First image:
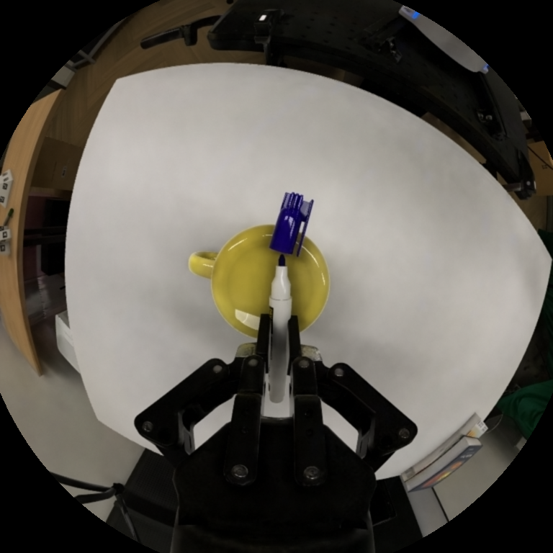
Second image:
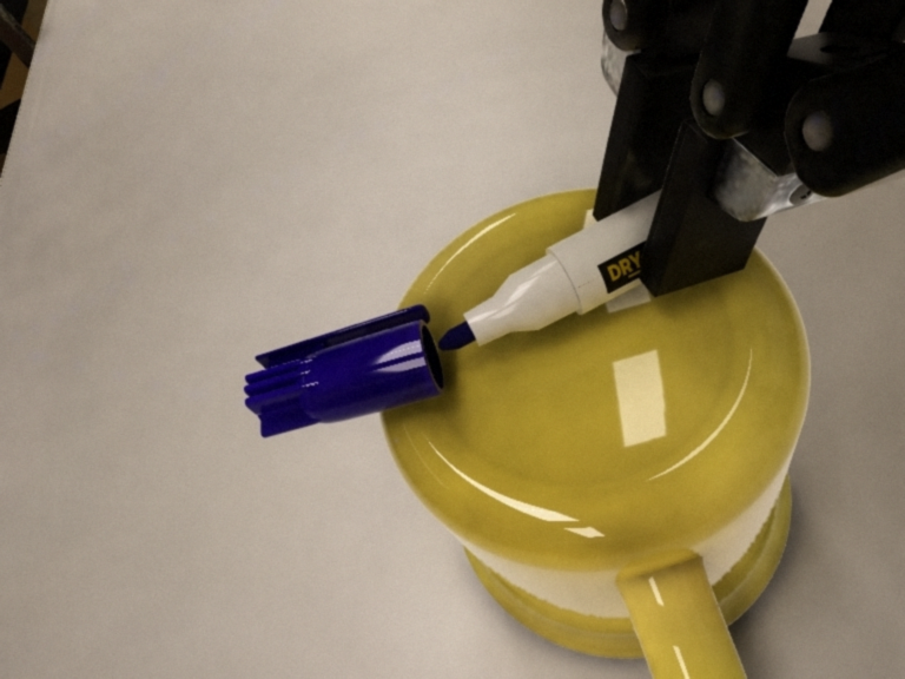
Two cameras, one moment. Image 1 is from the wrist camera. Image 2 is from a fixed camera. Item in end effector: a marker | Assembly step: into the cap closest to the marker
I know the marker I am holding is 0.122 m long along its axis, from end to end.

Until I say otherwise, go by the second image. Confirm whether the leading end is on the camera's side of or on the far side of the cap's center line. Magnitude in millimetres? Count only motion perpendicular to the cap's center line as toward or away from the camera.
Far side, 0.6 mm

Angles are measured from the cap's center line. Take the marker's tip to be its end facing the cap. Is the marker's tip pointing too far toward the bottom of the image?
Yes

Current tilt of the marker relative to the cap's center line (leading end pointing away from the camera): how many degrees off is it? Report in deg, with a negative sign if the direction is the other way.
-9

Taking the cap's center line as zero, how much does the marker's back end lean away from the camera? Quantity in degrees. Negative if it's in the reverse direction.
9

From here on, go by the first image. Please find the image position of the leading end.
[282, 254]

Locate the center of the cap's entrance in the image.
[280, 251]

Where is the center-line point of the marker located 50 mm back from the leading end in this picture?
[279, 326]

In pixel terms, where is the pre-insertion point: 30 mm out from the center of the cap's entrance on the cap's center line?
[267, 294]

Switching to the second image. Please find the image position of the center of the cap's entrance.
[432, 356]

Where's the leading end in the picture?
[438, 347]

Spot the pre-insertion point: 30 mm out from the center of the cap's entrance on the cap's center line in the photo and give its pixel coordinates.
[579, 315]

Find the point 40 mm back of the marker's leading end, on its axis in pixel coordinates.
[614, 255]

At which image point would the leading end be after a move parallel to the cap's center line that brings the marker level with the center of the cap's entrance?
[431, 349]

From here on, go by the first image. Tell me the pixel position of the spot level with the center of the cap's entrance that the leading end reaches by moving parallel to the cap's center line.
[282, 251]

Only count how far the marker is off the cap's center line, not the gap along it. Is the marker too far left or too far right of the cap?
right

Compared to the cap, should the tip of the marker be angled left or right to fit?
Right.

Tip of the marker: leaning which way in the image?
Left

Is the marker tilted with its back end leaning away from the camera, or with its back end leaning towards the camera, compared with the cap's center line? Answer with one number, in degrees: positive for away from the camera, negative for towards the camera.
1
